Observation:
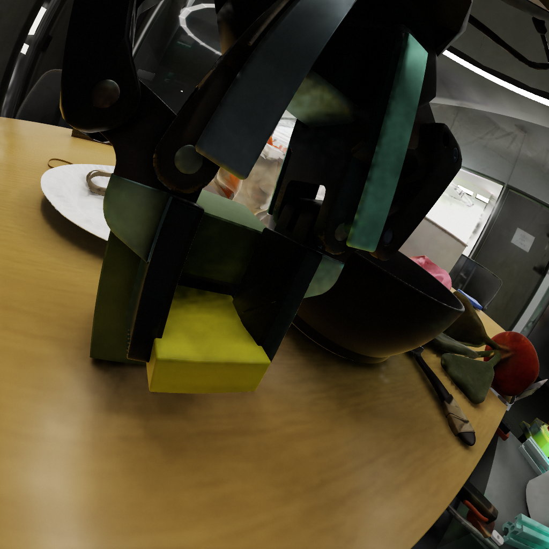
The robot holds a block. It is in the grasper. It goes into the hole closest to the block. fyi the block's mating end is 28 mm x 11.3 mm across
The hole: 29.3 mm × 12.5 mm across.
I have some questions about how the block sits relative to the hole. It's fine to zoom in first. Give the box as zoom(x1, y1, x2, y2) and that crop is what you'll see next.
zoom(30, 190, 260, 420)
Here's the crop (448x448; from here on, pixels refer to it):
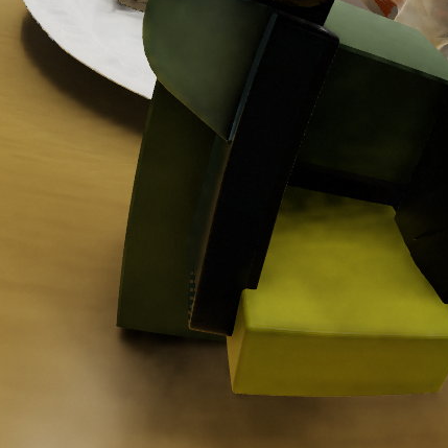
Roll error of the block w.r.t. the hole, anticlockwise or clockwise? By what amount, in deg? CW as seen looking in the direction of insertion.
anticlockwise, 1°
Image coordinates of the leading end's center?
(308, 218)
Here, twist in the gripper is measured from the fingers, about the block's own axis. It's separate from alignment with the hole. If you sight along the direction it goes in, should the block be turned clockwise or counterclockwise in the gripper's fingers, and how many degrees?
Clockwise, 3 degrees
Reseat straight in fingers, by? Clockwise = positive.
+3°
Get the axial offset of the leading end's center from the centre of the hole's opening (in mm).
5.4 mm
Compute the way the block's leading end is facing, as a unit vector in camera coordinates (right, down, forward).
[-0.42, -0.46, 0.78]
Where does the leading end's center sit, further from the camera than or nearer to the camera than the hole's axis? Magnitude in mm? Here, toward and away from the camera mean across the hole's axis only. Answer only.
nearer, 0.4 mm
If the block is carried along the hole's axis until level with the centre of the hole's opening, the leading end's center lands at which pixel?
(303, 199)
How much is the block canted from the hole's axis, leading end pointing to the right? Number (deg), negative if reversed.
-1
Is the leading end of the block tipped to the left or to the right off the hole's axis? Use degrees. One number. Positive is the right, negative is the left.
-1
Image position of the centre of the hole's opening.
(303, 201)
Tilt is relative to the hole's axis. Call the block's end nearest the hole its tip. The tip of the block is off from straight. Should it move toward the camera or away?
toward
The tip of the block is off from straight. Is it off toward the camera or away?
away
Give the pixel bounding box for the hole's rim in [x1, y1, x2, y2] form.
[214, 152, 390, 241]
